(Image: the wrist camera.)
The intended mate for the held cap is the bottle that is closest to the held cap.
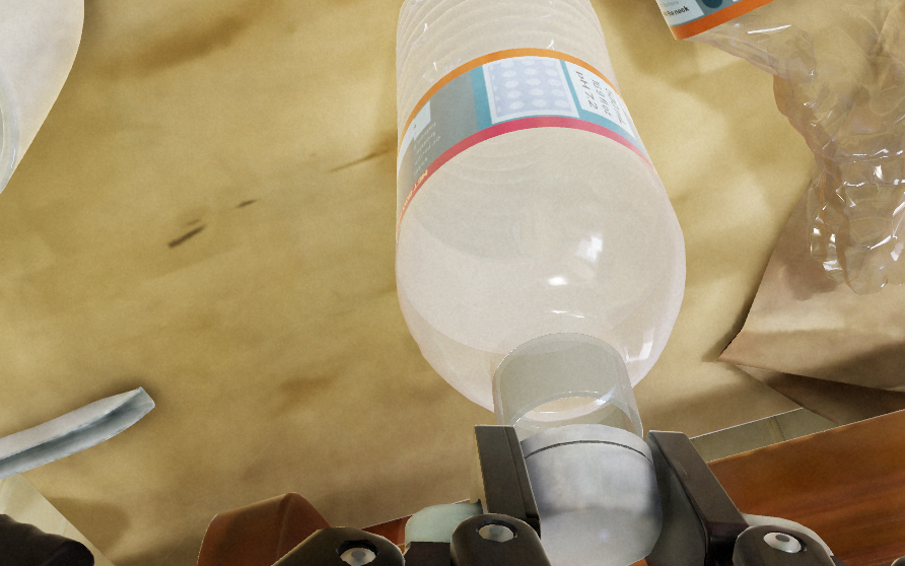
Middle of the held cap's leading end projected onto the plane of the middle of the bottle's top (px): (572, 446)
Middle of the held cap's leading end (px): (576, 464)
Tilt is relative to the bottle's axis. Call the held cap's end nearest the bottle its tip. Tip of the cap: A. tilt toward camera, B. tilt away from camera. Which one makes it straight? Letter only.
B
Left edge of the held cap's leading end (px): (501, 473)
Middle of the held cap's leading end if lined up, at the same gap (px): (574, 461)
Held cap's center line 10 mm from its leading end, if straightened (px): (584, 509)
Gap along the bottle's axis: 4.3 mm
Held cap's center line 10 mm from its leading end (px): (582, 514)
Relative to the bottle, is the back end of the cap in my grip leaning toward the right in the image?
No
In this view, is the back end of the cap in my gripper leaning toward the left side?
Yes
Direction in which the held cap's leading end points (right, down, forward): [0.00, -0.76, 0.65]
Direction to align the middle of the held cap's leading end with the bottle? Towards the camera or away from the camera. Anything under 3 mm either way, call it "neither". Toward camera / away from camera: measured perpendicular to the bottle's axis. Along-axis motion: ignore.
neither
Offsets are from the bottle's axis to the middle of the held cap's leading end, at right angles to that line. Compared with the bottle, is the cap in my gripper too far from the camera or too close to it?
It's too far from the camera.
